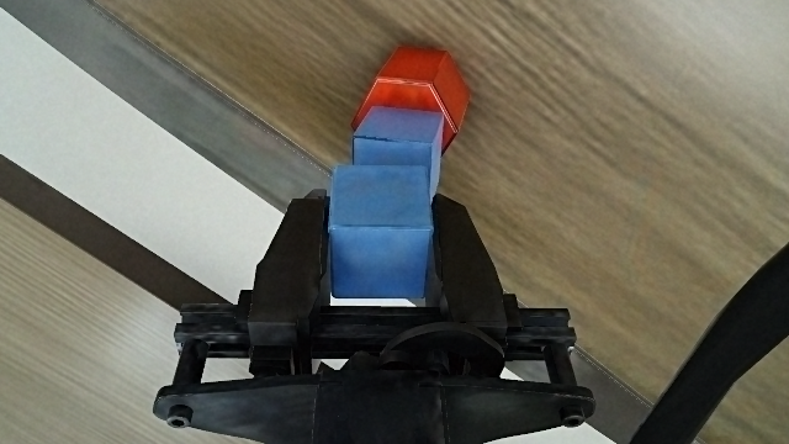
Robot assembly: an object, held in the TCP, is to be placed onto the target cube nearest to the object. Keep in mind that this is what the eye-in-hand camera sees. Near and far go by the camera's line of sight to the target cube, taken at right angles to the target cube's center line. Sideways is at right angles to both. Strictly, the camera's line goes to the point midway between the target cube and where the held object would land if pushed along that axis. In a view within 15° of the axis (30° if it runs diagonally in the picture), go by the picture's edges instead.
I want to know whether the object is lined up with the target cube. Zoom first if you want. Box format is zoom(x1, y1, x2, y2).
zoom(280, 70, 520, 310)
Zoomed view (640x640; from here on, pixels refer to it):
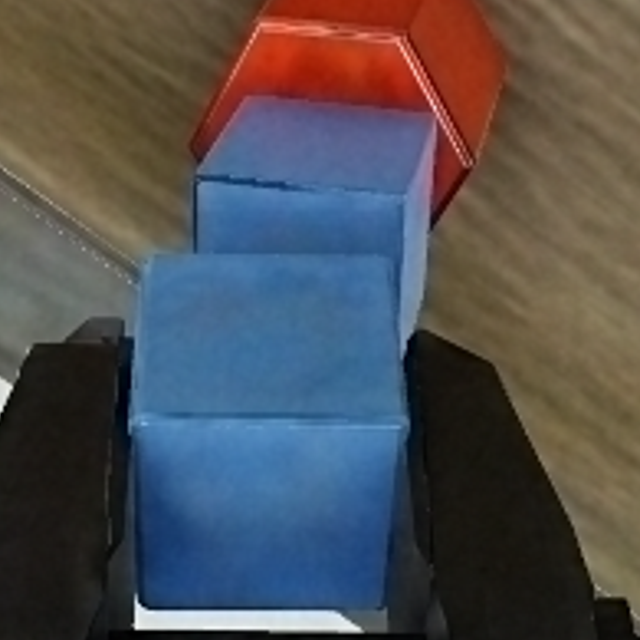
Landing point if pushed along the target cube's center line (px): (292, 292)
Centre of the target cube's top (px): (293, 289)
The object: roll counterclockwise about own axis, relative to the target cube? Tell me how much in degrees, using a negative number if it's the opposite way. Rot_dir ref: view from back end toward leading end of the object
-1
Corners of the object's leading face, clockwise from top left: (140, 251), (392, 255), (375, 444), (147, 442)
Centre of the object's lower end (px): (264, 352)
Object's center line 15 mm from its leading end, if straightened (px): (234, 416)
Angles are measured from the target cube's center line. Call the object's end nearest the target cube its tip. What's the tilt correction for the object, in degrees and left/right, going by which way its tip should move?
16° right
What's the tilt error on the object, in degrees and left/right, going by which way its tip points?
16° left
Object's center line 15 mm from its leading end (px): (265, 434)
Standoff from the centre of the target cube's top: 16.3 mm
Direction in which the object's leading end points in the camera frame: [-0.03, -0.65, 0.76]
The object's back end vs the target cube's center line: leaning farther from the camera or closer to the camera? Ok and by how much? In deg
3° farther
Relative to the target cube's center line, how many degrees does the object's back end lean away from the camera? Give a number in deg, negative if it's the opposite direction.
3
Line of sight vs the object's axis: 39°
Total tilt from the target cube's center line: 16°
